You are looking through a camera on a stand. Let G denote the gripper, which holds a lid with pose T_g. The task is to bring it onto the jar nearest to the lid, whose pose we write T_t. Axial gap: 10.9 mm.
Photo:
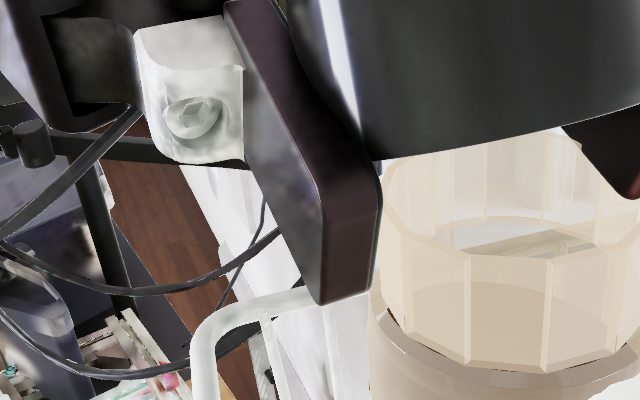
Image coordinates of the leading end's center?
[486, 121]
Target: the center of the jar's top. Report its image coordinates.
[511, 185]
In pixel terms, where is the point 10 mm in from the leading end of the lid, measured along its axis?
[471, 44]
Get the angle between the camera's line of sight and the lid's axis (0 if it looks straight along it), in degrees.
84
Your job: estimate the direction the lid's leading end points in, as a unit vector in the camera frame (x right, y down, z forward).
[0.23, 0.96, 0.15]
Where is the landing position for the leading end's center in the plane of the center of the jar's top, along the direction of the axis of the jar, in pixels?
[485, 195]
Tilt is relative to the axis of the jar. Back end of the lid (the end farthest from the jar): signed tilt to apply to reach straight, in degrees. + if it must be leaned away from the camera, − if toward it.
-19°
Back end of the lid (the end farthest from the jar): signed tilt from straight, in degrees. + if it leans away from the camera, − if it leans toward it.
19°
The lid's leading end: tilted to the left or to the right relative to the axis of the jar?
right
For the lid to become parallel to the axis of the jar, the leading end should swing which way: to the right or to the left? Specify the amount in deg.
12 degrees left
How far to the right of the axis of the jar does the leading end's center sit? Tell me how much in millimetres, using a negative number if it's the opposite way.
-3.4
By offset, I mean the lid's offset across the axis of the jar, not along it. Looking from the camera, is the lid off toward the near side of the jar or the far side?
Near side
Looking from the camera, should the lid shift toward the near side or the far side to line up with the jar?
Far side
